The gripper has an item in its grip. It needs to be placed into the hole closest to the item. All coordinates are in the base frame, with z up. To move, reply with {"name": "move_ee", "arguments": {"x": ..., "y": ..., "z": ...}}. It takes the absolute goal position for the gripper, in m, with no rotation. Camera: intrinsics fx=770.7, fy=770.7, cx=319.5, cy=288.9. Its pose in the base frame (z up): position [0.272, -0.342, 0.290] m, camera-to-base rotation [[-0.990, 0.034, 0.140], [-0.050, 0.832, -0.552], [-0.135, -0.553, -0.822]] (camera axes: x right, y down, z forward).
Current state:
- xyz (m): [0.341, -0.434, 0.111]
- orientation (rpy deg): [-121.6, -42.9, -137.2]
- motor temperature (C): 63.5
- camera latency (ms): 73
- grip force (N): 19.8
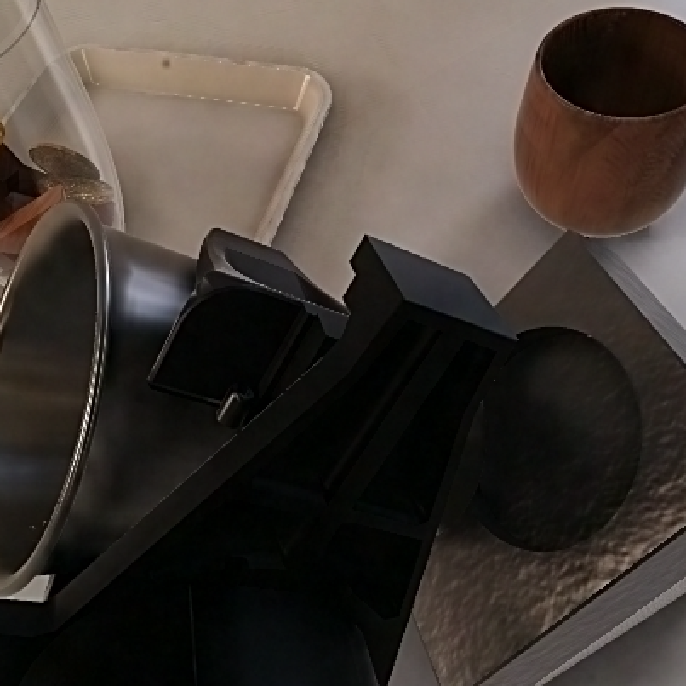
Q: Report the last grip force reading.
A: 19.8 N

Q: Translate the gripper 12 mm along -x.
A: {"name": "move_ee", "arguments": {"x": 0.329, "y": -0.434, "z": 0.111}}
